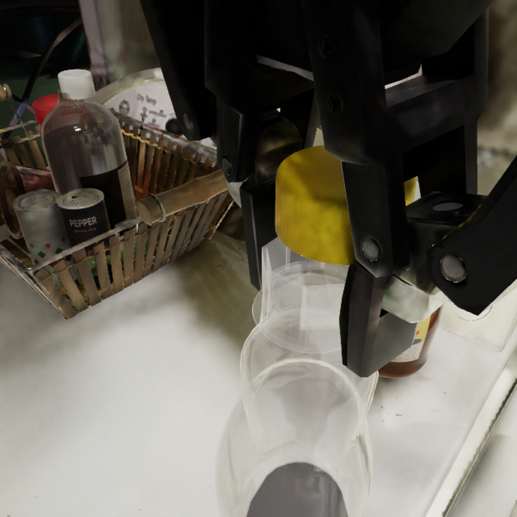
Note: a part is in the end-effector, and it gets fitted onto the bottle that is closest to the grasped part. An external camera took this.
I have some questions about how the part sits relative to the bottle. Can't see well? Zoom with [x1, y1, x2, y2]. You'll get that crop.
[210, 100, 490, 380]
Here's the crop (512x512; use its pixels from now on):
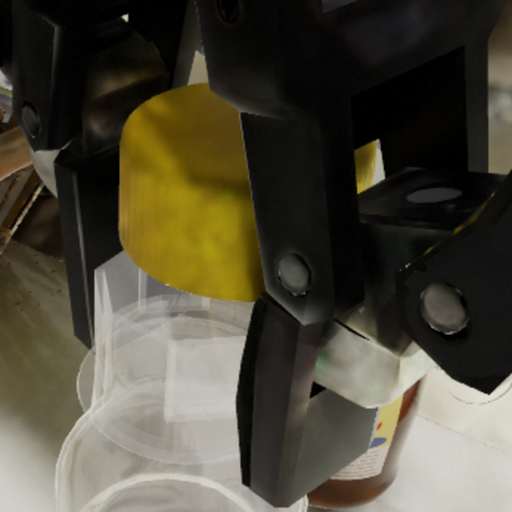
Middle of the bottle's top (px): [193, 285]
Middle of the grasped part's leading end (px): [238, 232]
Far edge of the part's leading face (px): [242, 175]
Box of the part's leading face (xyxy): [119, 174, 363, 304]
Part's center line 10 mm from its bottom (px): [243, 171]
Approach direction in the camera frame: [0.00, 0.83, 0.56]
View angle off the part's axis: 58°
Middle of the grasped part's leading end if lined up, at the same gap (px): [195, 254]
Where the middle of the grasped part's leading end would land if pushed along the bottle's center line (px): [235, 263]
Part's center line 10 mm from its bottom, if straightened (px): [245, 170]
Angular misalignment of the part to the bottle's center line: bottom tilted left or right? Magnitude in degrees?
Right, 1°
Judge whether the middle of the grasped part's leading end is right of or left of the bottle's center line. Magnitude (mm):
Right, 6 mm
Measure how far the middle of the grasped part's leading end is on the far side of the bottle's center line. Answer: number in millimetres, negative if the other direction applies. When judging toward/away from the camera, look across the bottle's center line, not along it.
7
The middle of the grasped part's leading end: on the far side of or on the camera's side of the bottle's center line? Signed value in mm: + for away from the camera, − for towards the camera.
7
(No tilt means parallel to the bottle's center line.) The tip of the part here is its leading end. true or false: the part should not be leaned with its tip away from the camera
true
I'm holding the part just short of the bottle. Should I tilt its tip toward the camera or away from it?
Toward the camera.
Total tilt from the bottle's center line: 2°
